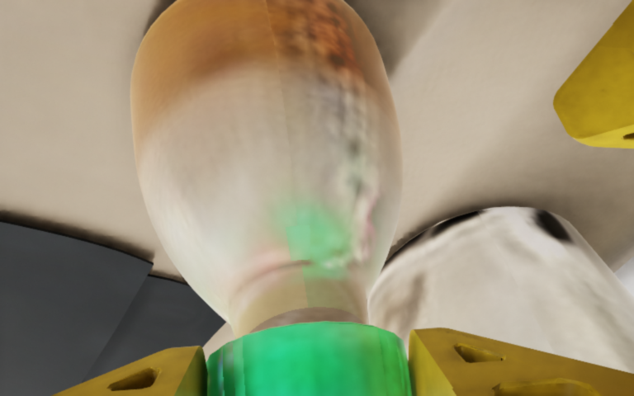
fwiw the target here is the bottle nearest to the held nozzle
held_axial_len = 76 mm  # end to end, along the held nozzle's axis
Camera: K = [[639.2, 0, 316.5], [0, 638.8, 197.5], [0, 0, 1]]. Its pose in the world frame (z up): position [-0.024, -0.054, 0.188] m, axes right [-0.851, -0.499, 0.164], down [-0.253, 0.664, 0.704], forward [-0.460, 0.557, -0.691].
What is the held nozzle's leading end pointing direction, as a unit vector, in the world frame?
[0.06, -0.22, -0.97]
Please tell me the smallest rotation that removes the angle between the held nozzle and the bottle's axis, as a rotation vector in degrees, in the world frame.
[13, 3, 0]
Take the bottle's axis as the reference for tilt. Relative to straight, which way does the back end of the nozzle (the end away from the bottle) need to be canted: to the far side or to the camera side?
Camera side
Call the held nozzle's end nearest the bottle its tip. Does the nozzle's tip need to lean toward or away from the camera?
It needs to lean away from the camera.
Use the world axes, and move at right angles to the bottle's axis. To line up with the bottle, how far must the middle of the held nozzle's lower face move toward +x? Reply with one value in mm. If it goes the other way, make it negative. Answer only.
-8.5
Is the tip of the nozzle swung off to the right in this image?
Yes.
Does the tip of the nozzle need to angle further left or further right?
Further left
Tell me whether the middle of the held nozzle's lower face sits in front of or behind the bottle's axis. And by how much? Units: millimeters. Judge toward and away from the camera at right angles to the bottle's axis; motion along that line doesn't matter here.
14.7 mm in front
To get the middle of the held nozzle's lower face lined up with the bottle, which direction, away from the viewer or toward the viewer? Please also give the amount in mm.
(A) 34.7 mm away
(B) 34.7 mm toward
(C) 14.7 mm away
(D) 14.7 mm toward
C
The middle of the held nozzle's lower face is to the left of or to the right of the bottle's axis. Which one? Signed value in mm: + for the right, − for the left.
-0.1
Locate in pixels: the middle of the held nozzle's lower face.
(305, 355)
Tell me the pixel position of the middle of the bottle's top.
(304, 345)
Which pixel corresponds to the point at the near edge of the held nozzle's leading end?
(297, 320)
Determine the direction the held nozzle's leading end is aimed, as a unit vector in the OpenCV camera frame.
[-0.10, -0.85, 0.52]
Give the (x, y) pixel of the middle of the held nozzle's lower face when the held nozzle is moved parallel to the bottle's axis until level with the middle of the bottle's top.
(296, 300)
